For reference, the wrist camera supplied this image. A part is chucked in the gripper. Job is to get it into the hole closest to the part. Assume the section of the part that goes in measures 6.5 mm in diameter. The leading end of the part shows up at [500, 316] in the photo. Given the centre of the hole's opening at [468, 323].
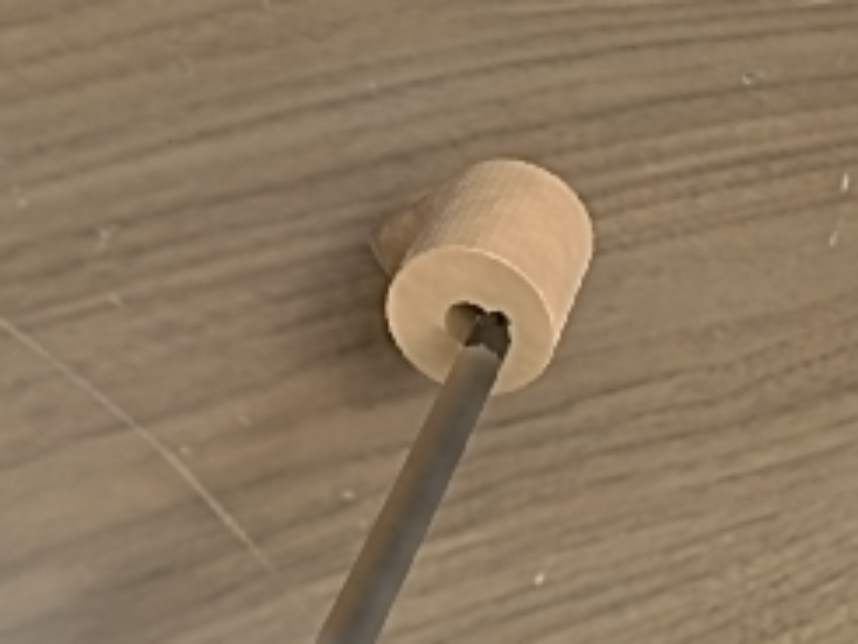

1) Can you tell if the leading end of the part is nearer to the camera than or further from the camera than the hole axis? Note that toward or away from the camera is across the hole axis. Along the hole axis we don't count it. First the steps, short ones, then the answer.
Leading end at [500, 316], hole at [468, 323]
Gap along the axis ≈ 0.9 mm
Pushed straight in, it lands at [501, 313]
Its miss has a component of 24.1 px nearer to the camera
Scale that way ≈ 5.07 px/mm
Offset = 24.1 / 5.07 = 4.8 mm
Answer: nearer
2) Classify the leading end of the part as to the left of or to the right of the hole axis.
right
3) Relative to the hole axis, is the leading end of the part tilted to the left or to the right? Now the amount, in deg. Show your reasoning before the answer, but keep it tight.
Leading end at [500, 316]
50 mm back along its center line: [407, 512]
If it were straight, that would be at [407, 511]
The difference has a component of 0.7 px to the right
At about 7.66 px/mm, that's 0.7 / 7.66 = 0.1 mm
Its back end leans asin(0.1 / 50) = 0° that way
Answer: 0°
